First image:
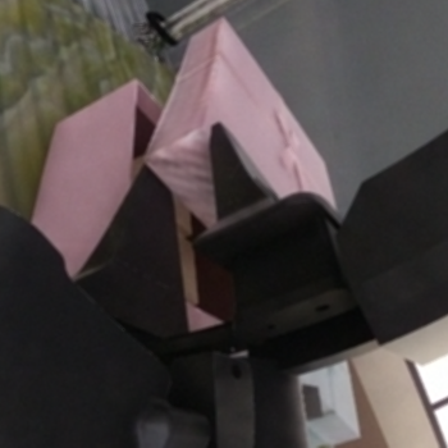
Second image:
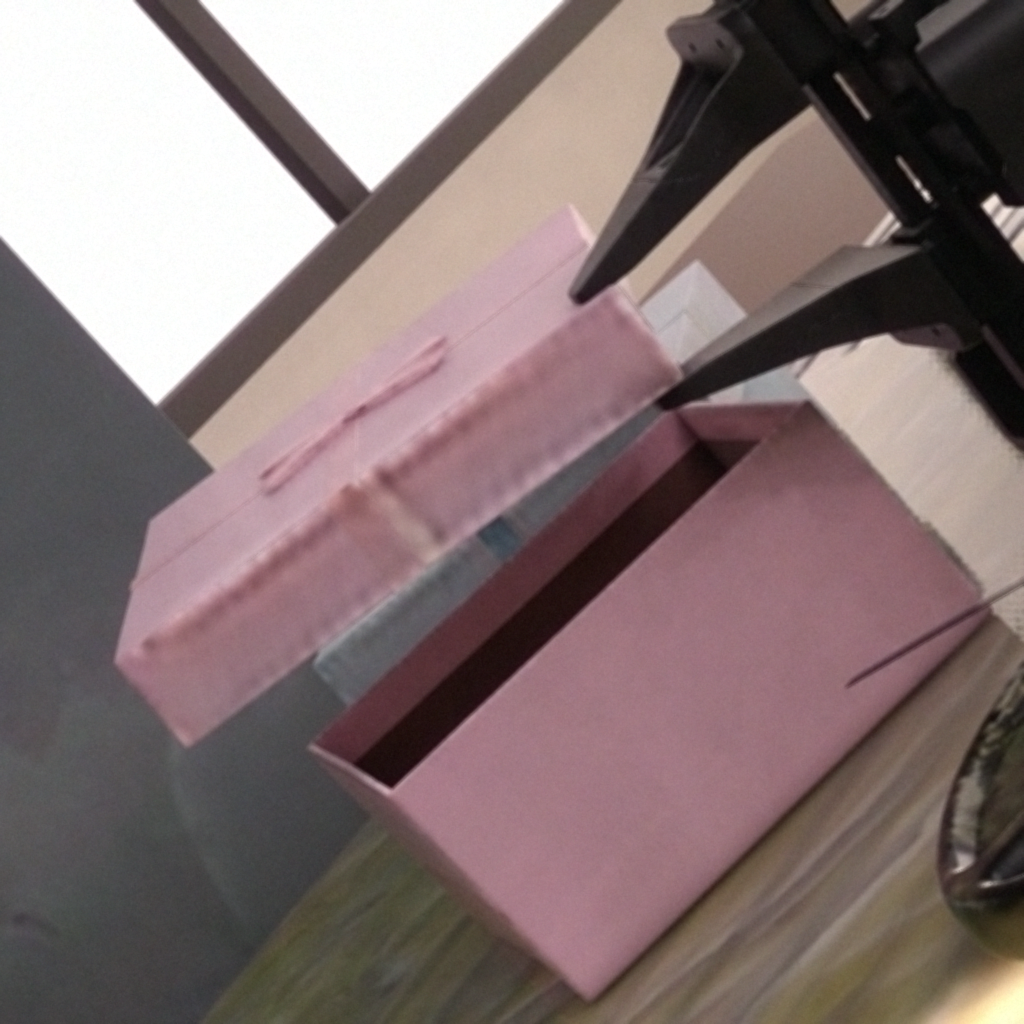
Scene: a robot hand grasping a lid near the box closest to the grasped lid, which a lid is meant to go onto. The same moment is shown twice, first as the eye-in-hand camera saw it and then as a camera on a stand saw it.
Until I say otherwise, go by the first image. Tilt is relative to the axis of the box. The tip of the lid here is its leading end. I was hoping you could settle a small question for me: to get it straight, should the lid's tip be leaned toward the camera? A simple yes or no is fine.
Yes
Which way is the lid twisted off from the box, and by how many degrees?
Clockwise, 14°
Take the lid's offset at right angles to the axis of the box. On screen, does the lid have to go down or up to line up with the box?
Down
